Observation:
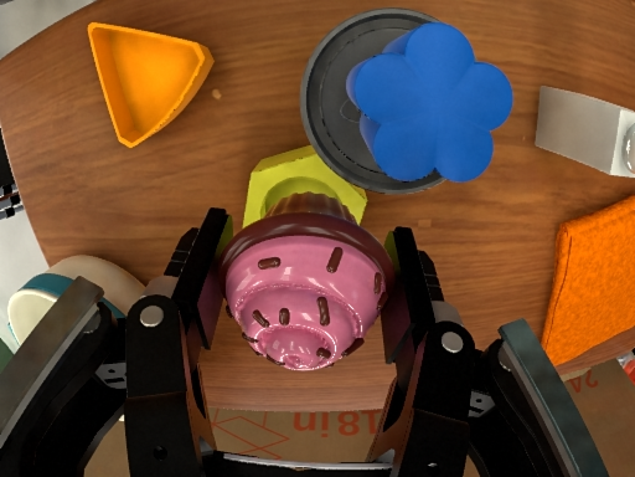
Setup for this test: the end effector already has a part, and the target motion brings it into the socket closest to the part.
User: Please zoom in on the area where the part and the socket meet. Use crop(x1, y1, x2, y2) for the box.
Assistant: crop(160, 40, 510, 390)
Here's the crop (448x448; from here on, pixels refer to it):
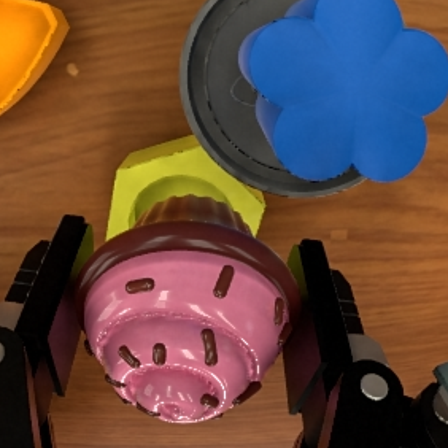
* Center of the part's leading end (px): (191, 243)
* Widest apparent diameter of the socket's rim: 108 px
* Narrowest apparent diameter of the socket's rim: 98 px
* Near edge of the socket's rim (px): (190, 175)
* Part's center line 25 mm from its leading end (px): (186, 313)
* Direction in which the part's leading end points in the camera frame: [0.03, -0.66, 0.75]
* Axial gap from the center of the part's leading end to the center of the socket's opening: 38 mm
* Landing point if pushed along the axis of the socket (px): (198, 195)
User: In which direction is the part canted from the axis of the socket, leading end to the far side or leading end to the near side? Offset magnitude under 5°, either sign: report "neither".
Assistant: Near side
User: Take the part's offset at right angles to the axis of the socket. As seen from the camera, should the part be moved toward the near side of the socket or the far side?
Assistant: far
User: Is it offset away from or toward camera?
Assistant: Toward
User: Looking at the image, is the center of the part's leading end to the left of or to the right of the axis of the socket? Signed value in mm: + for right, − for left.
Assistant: 4
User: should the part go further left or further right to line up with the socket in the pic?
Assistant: further left
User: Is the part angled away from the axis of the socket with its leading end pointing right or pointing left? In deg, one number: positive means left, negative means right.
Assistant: 2.4
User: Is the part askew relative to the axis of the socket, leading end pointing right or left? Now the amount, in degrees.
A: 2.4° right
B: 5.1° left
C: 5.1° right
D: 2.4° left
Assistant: D
